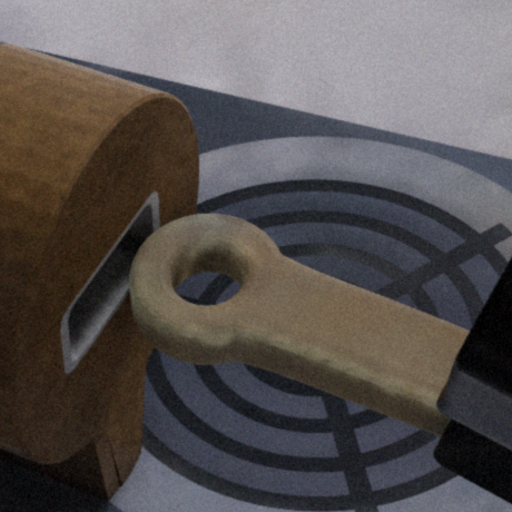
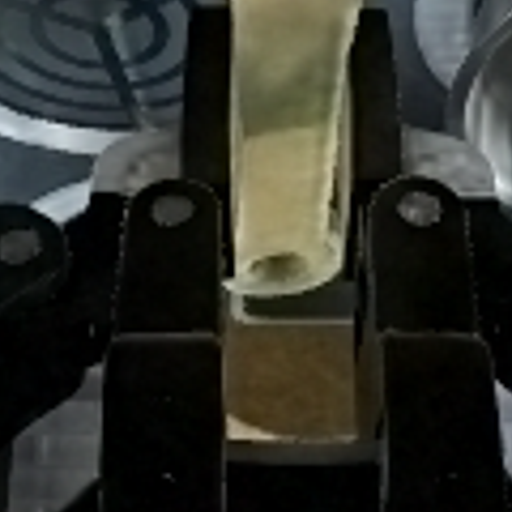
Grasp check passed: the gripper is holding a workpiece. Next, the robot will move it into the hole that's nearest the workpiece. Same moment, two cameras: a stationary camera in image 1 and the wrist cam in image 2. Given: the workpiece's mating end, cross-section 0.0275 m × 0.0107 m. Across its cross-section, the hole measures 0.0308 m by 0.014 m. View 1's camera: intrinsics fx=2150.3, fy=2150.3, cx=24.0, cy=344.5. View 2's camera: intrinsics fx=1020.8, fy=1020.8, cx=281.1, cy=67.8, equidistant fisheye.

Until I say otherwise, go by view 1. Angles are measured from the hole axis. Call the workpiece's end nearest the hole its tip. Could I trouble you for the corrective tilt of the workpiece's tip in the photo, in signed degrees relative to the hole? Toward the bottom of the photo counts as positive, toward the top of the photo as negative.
+3°
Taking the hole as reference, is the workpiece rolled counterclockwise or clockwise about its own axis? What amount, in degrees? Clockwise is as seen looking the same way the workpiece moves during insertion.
7° counterclockwise
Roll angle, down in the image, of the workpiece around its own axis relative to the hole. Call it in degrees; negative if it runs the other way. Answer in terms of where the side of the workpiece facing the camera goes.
7
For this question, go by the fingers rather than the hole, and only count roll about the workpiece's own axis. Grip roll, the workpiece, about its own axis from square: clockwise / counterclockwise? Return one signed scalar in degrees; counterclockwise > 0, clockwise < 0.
7
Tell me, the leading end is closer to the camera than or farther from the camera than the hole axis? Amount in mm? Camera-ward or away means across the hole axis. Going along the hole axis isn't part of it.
7.1 mm farther
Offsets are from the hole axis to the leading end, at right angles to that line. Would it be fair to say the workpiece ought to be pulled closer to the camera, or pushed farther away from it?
pulled
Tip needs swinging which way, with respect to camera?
Away from the camera.
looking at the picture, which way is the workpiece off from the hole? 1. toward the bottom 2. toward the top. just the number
2
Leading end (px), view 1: (139, 260)
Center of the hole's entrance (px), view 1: (112, 282)
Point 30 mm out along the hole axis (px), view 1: (266, 337)
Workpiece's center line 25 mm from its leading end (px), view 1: (264, 312)
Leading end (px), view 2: (275, 277)
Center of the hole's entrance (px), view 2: (314, 288)
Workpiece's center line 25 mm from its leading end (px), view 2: (279, 220)
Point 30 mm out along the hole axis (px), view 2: (323, 229)
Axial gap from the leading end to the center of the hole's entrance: 0.8 mm
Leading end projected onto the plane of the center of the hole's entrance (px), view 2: (275, 279)
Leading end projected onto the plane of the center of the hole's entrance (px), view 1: (135, 259)
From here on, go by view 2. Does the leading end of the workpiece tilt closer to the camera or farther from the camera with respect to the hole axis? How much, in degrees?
4° closer
